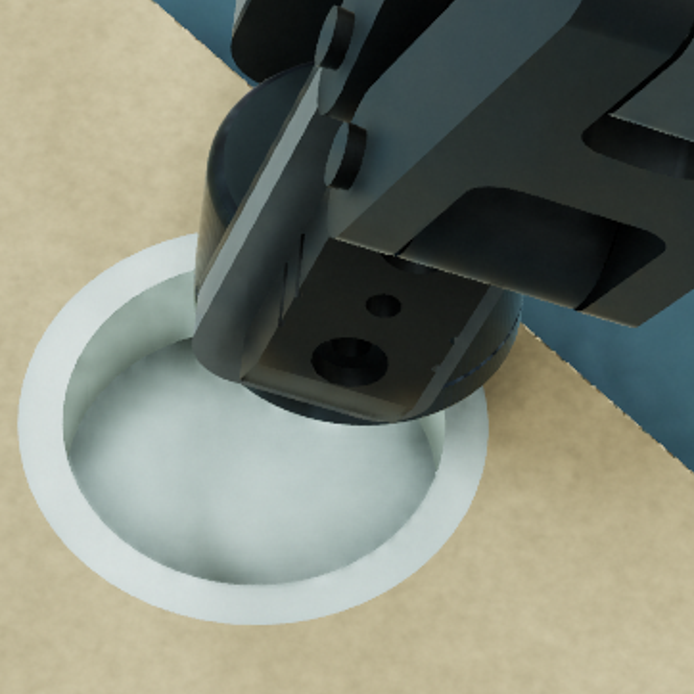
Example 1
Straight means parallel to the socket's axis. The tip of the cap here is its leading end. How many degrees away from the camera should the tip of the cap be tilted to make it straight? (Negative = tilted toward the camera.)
6°
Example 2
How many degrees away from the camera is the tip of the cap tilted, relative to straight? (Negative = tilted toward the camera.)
-6°
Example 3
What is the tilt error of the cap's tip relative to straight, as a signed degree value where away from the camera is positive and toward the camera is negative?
-6°
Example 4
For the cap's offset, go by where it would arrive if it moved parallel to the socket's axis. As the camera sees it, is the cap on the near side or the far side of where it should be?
the far side
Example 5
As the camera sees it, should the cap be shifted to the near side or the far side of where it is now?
the near side
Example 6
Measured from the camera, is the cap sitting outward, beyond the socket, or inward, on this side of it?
Outward
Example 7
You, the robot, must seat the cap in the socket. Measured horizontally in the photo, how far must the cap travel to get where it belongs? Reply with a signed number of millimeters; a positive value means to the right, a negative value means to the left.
-9 mm
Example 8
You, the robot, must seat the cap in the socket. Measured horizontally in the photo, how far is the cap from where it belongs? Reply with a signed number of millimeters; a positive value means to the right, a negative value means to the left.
+9 mm
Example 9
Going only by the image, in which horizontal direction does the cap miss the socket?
Rightward
